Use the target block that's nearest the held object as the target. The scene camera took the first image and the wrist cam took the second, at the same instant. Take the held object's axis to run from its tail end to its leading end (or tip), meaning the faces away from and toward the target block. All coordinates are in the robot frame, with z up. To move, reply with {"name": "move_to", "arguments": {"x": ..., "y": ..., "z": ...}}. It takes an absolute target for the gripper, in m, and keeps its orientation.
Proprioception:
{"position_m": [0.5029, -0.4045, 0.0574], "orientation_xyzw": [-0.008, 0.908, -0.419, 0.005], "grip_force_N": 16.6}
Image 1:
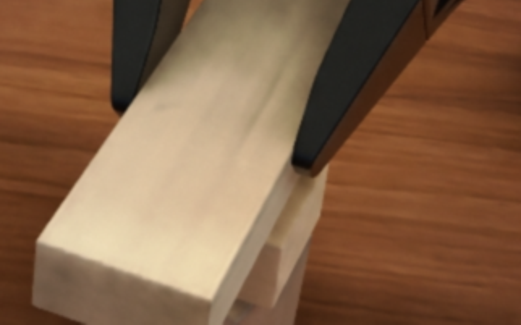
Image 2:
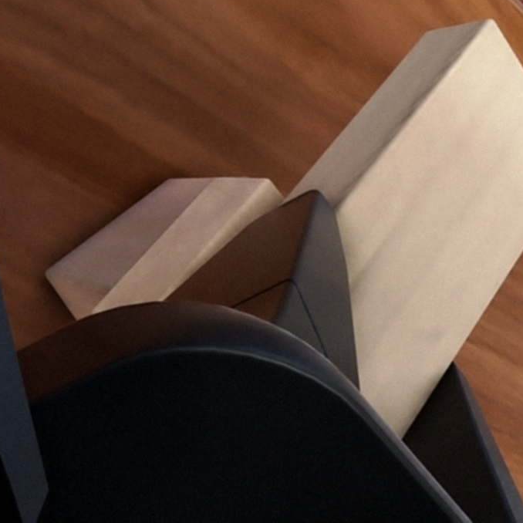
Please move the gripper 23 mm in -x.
{"name": "move_to", "arguments": {"x": 0.4799, "y": -0.4045, "z": 0.0574}}

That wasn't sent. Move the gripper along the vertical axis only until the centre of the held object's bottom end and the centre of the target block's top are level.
{"name": "move_to", "arguments": {"x": 0.5029, "y": -0.4045, "z": 0.0534}}
